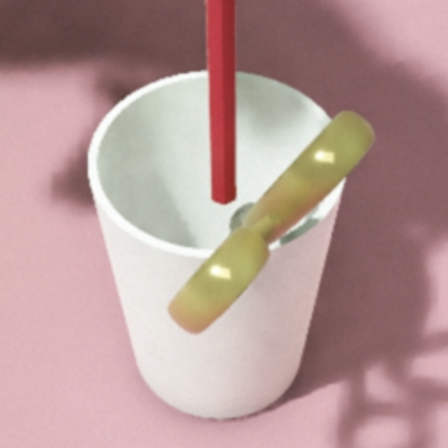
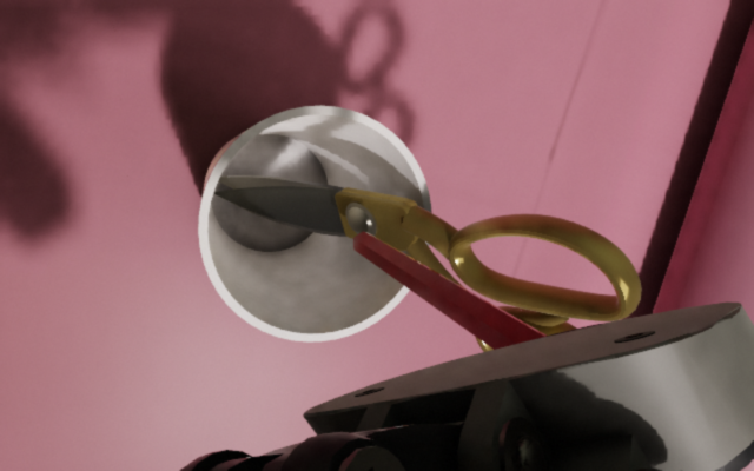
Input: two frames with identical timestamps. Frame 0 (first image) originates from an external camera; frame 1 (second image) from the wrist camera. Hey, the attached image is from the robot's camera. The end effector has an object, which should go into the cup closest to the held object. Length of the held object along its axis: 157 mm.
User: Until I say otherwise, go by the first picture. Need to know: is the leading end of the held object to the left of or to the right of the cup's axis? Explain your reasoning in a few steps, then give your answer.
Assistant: Leading end at (223, 195), cup at (215, 157)
Gap along the axis ≈ 0.2 mm
Pushed straight in, it lands at (223, 195)
Its miss has a component of 7.7 px right
Scale that way ≈ 3.16 px/mm
Offset = 7.7 / 3.16 = 2.4 mm
So: right

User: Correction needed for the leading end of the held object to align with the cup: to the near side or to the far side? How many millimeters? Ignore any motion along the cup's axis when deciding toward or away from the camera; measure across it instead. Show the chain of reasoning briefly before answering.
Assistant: The first picture: leading end at (223, 195), cup at (215, 157)
The second picture: leading end at (363, 243), cup at (321, 226)
Let g be the gap along the axis, d the offset away from the first picture's camera, and s the offset to the right in the first picture
s ≈ 2.4 mm
In the first picture it looks -11.7 mm out along the axis: 0.69 g + 0.72 d = -11.7
In the second picture it looks 15.6 mm out along the axis: 0.28 g - 0.96 d - 0.09 s = 15.6
Solving: g = 0.2 mm, d = -16.4 mm
So: 16.4 mm to the far side

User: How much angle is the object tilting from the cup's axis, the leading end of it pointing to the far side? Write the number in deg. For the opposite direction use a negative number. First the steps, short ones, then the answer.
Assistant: Leading end at (223, 195)
50 mm back along its center line: (221, 74)
If it were straight, that would be at (222, 76)
The difference has a component of 2.1 px to the far side
At about 2.37 px/mm, that's 2.1 / 2.37 = 0.9 mm
Its tail end leans asin(0.9 / 50) = 1° that way, so its leading end points to the near side
So: -1

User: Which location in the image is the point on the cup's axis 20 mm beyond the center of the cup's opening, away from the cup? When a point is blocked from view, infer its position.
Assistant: (214, 113)

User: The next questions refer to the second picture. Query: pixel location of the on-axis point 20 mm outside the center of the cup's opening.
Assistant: (335, 236)

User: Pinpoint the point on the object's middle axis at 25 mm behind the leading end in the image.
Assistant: (384, 256)

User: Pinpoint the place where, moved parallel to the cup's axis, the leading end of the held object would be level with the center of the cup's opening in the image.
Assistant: (363, 242)

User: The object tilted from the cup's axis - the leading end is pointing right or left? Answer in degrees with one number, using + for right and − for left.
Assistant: 1
